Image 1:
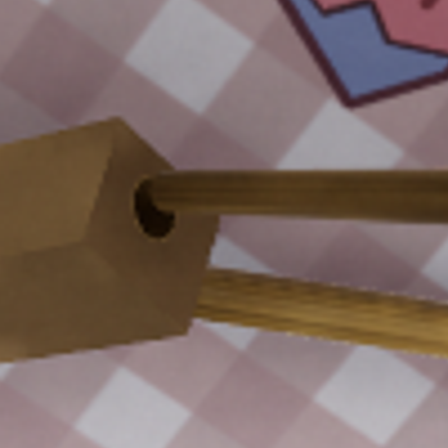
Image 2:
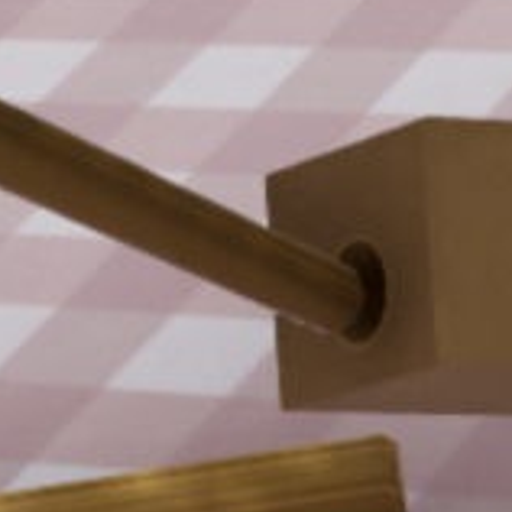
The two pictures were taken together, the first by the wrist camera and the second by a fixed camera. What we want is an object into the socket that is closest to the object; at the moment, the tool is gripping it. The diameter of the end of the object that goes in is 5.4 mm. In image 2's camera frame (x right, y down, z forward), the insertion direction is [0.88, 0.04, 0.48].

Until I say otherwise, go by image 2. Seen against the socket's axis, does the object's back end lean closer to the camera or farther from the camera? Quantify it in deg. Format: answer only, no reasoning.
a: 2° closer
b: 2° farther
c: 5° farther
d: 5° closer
d
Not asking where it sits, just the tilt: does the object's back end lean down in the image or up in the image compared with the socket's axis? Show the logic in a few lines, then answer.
Leading end at [346, 305]
20 mm back along its center line: [136, 207]
If it were straight, that would be at [107, 296]
The difference has a component of 90.1 px up in the image
At about 14.26 px/mm, that's 90.1 / 14.26 = 6.3 mm
Its back end leans asin(6.3 / 20) = 18° that way, so its leading end points down in the image
So: Up
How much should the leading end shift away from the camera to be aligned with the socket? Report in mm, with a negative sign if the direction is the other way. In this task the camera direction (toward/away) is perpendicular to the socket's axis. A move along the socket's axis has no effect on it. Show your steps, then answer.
Image 2: leading end at [346, 305], socket at [357, 292]
Image 1: leading end at [162, 191], socket at [154, 208]
Let g be the gap along the axis, d the offset away from image 2's camera, and s the offset downward in image 2
s ≈ 1.0 mm
In image 2 it looks 0.8 mm out along the axis: 0.84 g + 0.55 d = 0.8
In image 1 it looks -1.8 mm across the axis (down is positive): 0.79 d - 0.62 s = -1.8
Solving: g = 1.9 mm, d = -1.5 mm
So: 1.5
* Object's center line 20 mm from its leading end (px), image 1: [261, 193]
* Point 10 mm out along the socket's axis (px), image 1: [218, 195]
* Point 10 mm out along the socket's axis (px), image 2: [240, 288]
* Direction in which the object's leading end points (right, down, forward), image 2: [0.78, 0.36, 0.52]
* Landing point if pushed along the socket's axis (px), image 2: [369, 305]
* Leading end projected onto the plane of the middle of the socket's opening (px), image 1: [150, 193]
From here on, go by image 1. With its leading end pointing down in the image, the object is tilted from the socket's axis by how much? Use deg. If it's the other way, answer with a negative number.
-7
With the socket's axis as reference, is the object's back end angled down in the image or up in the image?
Down
